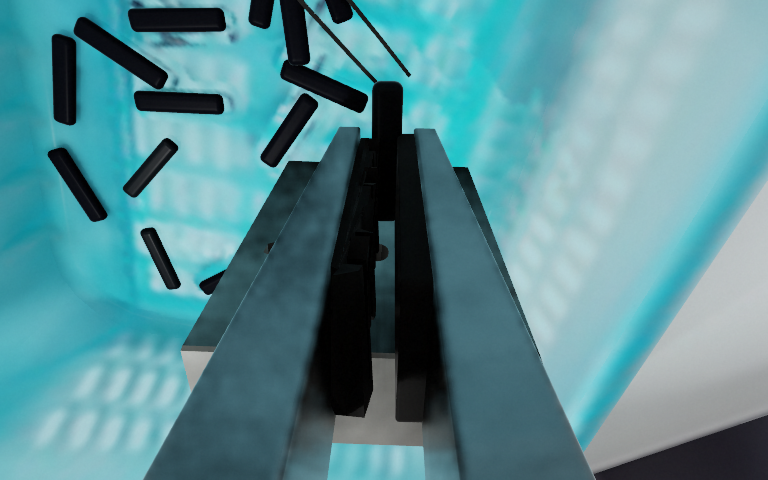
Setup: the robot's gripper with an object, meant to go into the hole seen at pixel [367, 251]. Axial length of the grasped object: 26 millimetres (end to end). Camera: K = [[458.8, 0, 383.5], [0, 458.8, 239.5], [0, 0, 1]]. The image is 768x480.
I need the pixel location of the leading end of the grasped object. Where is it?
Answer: [385, 219]
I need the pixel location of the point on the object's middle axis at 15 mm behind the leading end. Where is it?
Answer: [386, 145]
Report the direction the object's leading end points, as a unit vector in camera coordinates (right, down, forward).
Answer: [-0.02, 0.86, 0.50]
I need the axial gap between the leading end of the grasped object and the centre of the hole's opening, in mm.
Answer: 11.9
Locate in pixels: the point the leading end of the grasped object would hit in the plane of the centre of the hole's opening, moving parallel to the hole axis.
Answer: [383, 270]
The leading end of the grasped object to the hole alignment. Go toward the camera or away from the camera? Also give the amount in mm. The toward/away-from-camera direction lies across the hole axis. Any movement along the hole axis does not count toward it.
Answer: 7.1 mm away
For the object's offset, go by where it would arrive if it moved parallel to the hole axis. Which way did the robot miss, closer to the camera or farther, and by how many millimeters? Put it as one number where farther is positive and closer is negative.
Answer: -7.1 mm
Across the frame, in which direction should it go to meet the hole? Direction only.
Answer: left
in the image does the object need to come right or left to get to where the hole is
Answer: left
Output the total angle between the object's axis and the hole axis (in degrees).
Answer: 1
